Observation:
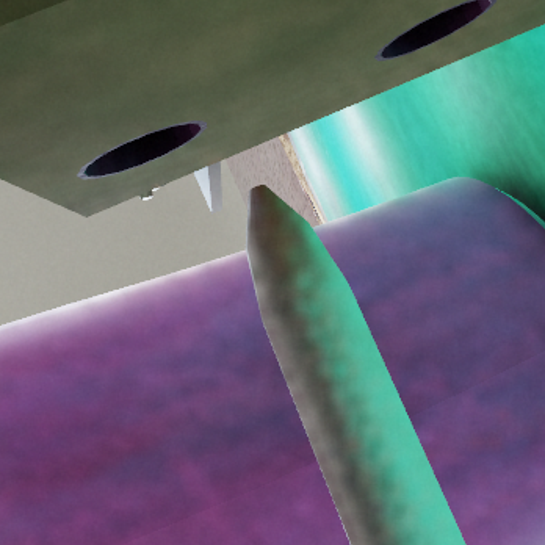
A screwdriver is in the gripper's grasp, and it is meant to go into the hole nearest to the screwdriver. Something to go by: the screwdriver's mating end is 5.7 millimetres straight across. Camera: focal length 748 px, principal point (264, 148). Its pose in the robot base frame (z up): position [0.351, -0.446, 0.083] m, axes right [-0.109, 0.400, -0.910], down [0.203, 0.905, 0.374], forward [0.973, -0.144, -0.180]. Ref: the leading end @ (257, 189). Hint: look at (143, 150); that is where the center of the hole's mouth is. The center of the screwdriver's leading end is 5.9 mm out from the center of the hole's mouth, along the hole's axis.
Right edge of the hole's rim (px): (201, 126)
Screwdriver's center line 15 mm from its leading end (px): (352, 416)
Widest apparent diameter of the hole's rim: 125 px
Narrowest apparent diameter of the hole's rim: 25 px
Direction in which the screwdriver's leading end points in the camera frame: [-0.37, -0.86, 0.36]
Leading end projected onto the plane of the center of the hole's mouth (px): (221, 108)

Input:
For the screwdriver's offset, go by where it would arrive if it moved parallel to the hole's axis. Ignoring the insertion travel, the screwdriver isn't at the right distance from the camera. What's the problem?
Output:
It's too close to the camera.

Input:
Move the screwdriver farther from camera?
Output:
Yes

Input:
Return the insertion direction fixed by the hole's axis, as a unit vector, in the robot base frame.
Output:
[0.00, -1.00, 0.00]

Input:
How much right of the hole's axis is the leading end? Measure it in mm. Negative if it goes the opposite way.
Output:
6.0

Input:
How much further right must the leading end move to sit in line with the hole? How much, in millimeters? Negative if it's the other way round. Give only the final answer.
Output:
-6.0

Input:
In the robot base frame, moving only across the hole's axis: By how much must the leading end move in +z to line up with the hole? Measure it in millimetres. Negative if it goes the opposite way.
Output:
5.7

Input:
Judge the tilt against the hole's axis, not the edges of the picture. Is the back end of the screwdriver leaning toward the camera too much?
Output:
Yes

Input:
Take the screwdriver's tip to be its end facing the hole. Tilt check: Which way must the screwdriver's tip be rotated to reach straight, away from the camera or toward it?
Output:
The tip must be rotated 13° toward the camera.

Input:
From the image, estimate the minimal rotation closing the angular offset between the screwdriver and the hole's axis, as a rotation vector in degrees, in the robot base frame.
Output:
[-3, 0, -13]

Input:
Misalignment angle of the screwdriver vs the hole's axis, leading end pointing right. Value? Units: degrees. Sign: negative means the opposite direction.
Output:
2

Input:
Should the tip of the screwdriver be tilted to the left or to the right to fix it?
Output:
The tip should be tilted to the left.
